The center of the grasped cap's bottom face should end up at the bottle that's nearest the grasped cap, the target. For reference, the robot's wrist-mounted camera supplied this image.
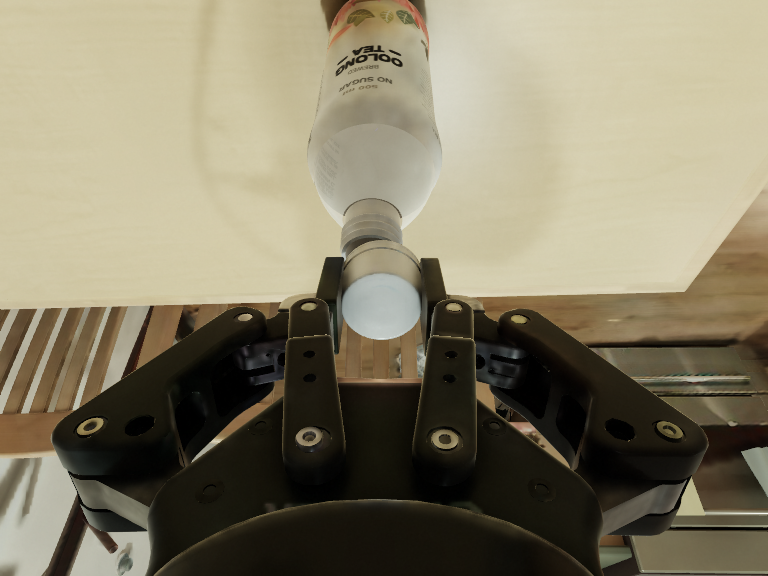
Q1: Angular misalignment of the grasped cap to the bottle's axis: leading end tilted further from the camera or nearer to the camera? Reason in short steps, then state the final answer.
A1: If it were straight, the grasped cap would be seen about 51° from end-on
It's seen about 29° from end-on
Its rear end leans 51 - 29 = 22° nearer to the camera, so its leading end points further from the camera
Answer: Further
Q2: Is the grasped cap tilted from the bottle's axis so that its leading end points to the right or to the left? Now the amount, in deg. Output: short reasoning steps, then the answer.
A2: Leading end at (381, 276)
20 mm back along its center line: (381, 303)
If it were straight, that would be at (381, 317)
The difference has a component of 0.4 px to the left
At about 2.69 px/mm, that's 0.4 / 2.69 = 0.1 mm
Its rear end leans asin(0.1 / 20) = 0° that way
Answer: 0°
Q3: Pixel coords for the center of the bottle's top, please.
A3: (371, 255)
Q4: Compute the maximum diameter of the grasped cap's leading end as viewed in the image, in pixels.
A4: 81
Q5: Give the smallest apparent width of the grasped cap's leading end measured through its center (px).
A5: 71
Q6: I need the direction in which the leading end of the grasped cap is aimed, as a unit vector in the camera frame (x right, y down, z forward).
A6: [0.01, -0.51, 0.86]
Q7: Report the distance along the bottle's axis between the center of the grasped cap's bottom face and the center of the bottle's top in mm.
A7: 11.9 mm
